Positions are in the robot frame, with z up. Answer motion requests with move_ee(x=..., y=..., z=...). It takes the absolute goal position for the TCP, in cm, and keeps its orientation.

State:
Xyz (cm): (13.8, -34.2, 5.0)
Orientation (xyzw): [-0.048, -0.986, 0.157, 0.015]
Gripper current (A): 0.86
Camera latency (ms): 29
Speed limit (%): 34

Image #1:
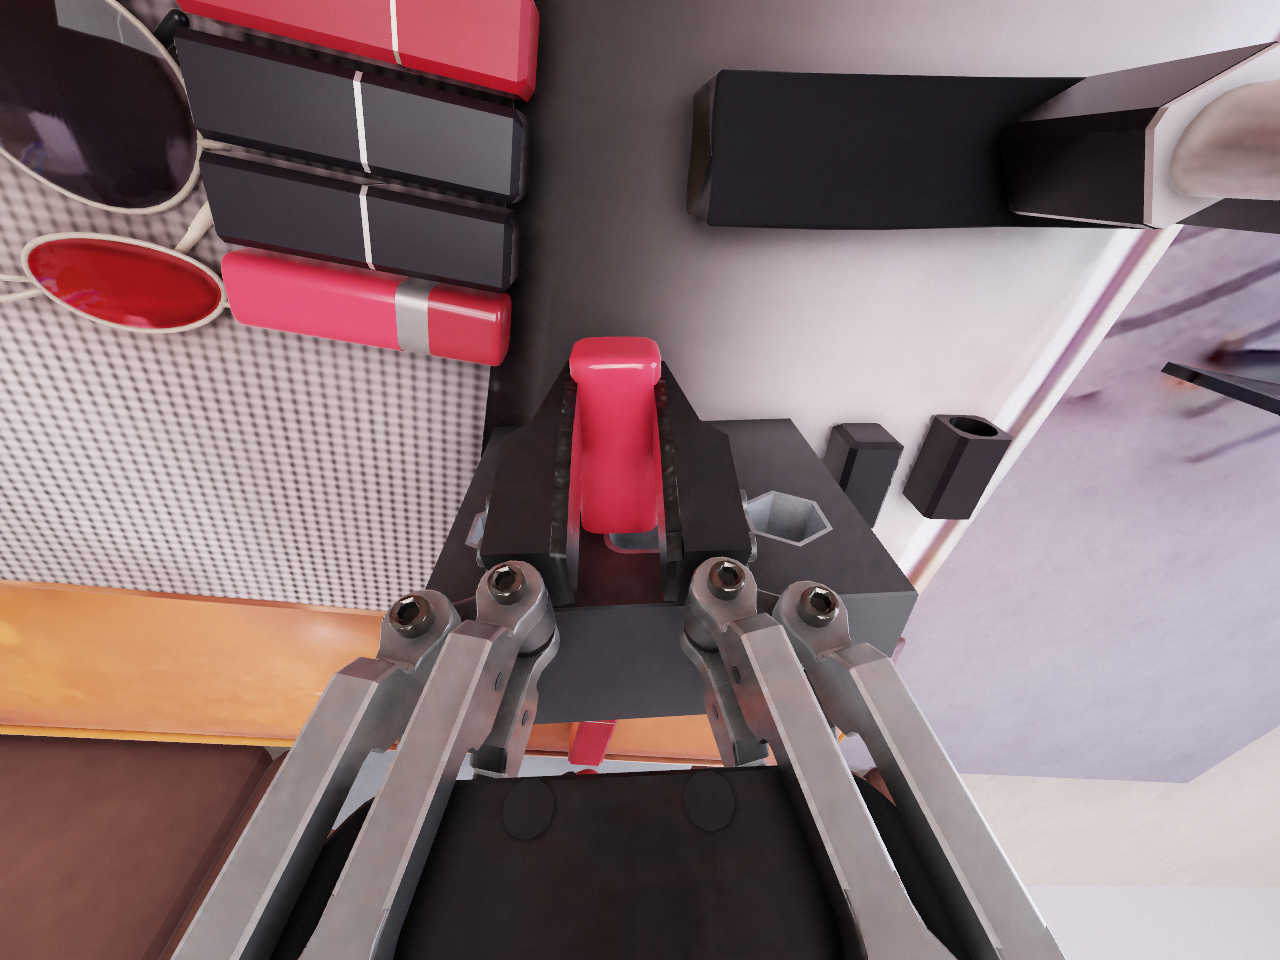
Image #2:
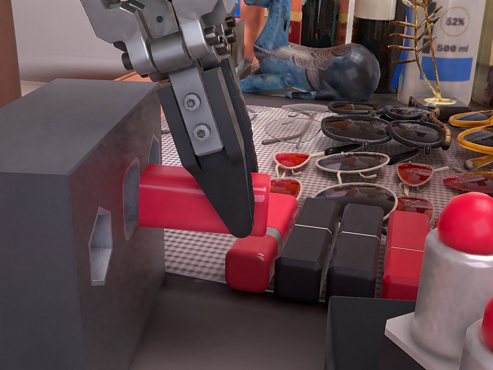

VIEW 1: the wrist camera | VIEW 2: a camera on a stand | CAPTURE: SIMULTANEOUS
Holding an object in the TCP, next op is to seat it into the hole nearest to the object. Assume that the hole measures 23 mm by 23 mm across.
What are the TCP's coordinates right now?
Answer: (13.8, -34.2, 5.0)
